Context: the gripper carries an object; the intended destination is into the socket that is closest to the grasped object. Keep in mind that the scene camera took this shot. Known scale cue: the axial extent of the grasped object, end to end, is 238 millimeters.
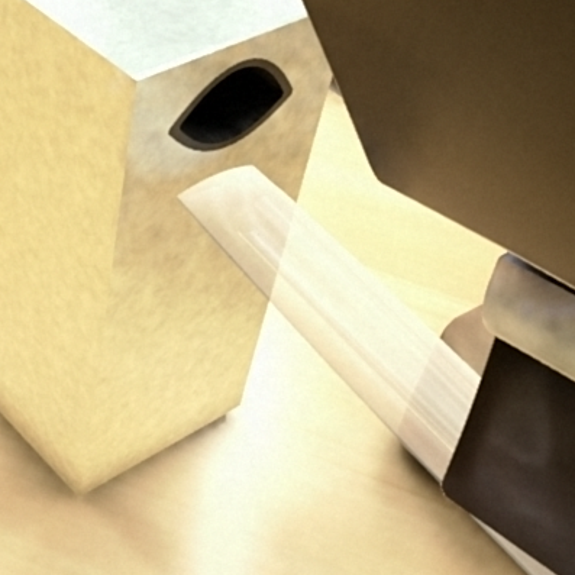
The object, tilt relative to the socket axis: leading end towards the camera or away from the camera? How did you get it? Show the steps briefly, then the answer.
If it were straight, the object would be seen about 58° from end-on
It's seen about 65° from end-on
Its back end leans 65 - 58 = 7° away from the camera, so its leading end points towards the camera
Final answer: towards
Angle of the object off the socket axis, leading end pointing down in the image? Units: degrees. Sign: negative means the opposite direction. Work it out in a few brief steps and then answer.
Leading end at x=215, y=180
30 mm back along its center line: x=383, y=347
If it were straight, that would be at x=397, y=318
The difference has a component of 32.4 px down in the image
At about 9.05 px/mm, that's 32.4 / 9.05 = 3.6 mm
Its back end leans asin(3.6 / 30) = 7° that way, so its leading end points up in the image
Final answer: -7
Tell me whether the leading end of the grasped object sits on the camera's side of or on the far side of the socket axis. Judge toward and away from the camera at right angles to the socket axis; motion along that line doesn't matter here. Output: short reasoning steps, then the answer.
Leading end at x=215, y=180, socket at x=234, y=105
Gap along the axis ≈ 3.2 mm
Pushed straight in, it lands at x=198, y=167
Its miss has a component of 7.8 px away from the camera
Scale that way ≈ 4.37 px/mm
Offset = 7.8 / 4.37 = 1.8 mm
Final answer: far side
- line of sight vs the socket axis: 57°
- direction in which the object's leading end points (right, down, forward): [-0.58, -0.71, 0.39]
